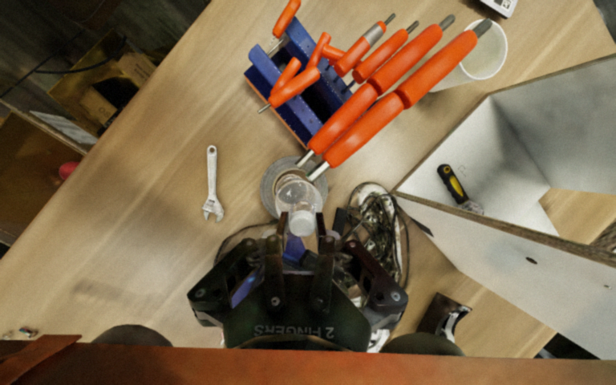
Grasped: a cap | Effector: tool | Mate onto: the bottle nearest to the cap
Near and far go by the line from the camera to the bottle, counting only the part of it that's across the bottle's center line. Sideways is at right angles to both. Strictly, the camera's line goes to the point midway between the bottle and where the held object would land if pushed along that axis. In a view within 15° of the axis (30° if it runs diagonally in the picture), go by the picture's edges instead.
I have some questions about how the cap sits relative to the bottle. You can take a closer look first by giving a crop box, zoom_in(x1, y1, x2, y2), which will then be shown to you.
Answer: zoom_in(240, 170, 340, 270)
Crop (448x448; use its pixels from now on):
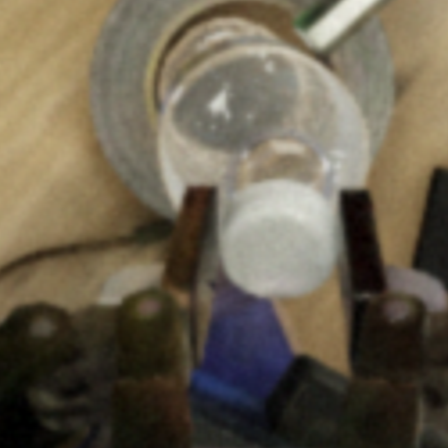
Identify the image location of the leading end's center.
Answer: (279, 226)
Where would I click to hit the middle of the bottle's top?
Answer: (284, 186)
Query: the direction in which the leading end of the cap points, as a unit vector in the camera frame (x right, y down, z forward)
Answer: [0.00, -0.56, 0.83]
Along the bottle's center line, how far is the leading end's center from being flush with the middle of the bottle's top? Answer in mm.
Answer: Can't tell exactly from this far: probably 16 to 41 mm. A closer look would settle it.
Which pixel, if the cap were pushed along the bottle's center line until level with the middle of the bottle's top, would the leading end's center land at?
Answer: (267, 194)
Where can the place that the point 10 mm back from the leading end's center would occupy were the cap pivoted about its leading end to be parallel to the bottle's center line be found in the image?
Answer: (284, 239)
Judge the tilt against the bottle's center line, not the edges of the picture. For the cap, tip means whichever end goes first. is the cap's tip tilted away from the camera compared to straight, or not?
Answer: no
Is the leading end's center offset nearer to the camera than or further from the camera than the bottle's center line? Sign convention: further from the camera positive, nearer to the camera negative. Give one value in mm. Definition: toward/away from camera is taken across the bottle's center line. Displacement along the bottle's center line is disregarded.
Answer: 0.4
